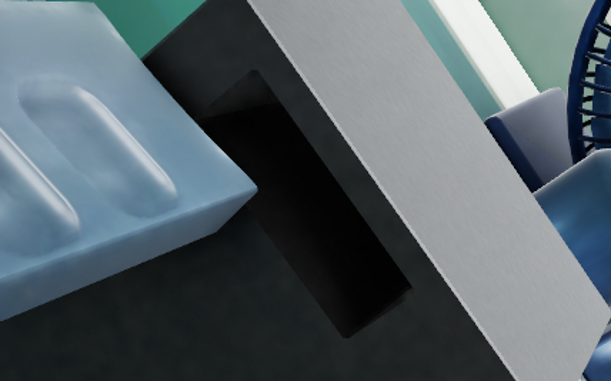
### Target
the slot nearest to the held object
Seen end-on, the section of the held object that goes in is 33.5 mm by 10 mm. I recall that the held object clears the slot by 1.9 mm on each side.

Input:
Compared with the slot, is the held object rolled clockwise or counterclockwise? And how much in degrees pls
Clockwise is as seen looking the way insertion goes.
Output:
6° counterclockwise
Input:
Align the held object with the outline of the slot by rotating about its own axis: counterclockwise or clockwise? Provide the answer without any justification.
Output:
Clockwise
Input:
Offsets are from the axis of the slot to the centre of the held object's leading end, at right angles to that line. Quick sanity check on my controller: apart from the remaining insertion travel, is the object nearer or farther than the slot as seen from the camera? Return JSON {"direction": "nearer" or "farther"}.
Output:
{"direction": "farther"}
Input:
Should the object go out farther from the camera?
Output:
No
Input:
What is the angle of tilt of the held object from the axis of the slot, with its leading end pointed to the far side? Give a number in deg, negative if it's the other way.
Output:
2
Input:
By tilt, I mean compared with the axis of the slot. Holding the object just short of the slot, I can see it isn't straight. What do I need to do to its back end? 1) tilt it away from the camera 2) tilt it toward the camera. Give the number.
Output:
1
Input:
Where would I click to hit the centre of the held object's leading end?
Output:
(156, 119)
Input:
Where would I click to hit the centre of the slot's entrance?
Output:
(301, 208)
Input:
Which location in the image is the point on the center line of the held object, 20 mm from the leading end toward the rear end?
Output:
(68, 135)
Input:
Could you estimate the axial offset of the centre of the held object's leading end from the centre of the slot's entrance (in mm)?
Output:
0.6
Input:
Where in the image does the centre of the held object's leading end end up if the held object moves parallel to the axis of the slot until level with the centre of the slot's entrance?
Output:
(158, 118)
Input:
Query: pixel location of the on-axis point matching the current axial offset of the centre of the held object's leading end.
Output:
(299, 209)
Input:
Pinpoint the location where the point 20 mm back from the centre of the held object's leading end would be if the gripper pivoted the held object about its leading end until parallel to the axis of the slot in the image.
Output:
(63, 138)
